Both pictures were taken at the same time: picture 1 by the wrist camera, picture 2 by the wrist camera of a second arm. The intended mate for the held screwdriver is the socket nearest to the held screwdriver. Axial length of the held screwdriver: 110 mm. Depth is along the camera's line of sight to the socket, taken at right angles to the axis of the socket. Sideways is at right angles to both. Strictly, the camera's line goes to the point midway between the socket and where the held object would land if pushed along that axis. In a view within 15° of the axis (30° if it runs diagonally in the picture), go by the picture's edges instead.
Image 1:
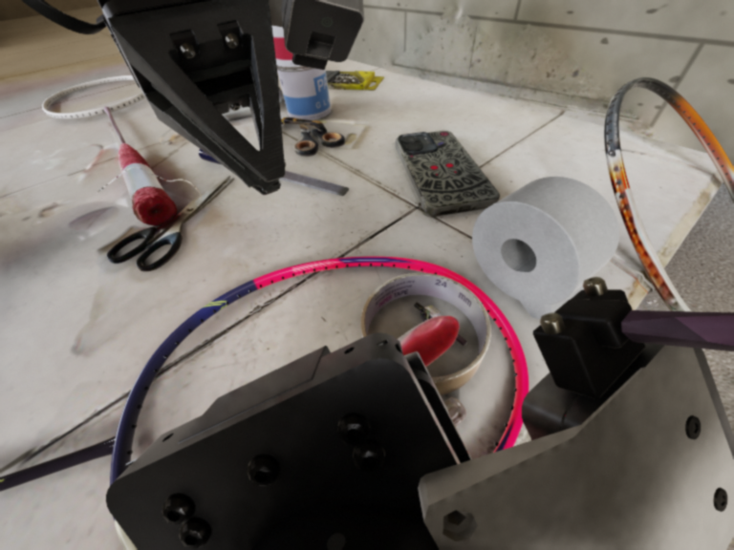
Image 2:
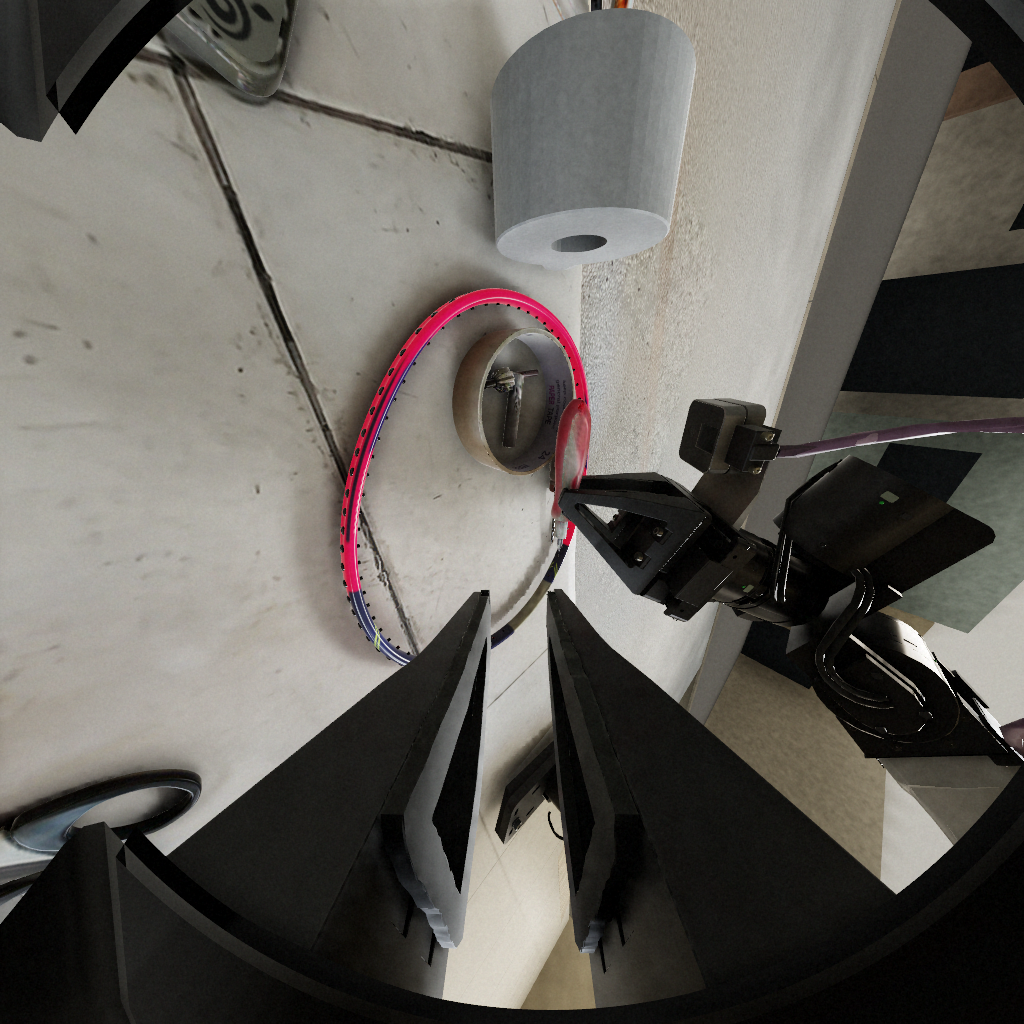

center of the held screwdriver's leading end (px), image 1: (456, 321)
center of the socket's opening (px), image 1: (517, 256)
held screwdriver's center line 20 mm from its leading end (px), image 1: (429, 339)
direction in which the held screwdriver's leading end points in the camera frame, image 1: [0.83, -0.48, 0.29]
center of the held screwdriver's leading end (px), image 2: (578, 399)
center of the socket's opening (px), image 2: (578, 244)
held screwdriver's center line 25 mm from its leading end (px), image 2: (572, 441)
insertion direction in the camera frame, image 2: [-0.03, -0.89, -0.46]
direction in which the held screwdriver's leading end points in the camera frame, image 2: [0.03, -0.89, -0.46]
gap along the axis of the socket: 69.2 mm
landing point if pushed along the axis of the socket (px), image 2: (588, 248)
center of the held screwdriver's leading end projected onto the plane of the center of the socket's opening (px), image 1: (530, 265)

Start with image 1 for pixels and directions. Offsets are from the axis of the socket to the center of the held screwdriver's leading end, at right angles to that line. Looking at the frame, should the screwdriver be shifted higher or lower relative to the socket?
Higher

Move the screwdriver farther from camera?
Yes

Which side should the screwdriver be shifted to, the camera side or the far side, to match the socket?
The far side, 2.7 mm.

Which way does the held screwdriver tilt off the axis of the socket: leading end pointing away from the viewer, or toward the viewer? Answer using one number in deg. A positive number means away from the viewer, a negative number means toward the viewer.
-3

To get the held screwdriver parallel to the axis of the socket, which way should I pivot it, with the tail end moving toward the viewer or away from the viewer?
toward

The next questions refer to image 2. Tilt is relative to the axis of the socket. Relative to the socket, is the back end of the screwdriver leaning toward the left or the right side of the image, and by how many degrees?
Toward the left side, 3 degrees

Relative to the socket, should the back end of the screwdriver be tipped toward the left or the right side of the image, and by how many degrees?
Toward the right side, 3 degrees

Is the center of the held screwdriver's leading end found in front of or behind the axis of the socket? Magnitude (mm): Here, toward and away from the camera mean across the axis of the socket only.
8.3 mm behind

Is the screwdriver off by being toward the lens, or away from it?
Away from the lens, 8.3 mm.
